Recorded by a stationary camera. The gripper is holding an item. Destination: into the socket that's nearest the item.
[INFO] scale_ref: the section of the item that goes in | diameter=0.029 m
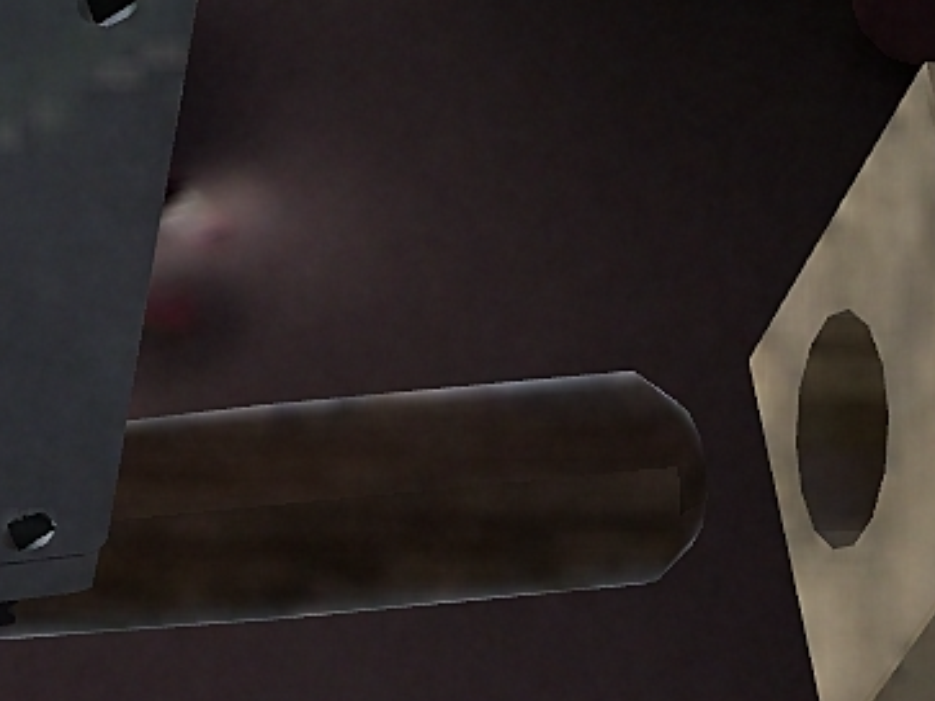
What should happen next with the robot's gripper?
Swing the item's rear end 5.9° up in the image and 3.4° away from the camera, pivoting on its leading end. Move the item 0.65 cm up in the image and 1.07 cm toward the camera. Then slide it straight in.
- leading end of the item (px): (676, 474)
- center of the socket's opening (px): (841, 429)
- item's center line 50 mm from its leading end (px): (325, 506)
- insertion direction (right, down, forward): [0.92, 0.03, 0.38]
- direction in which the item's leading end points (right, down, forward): [0.90, -0.08, 0.43]
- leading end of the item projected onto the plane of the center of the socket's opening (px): (810, 476)
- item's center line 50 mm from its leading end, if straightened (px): (318, 466)
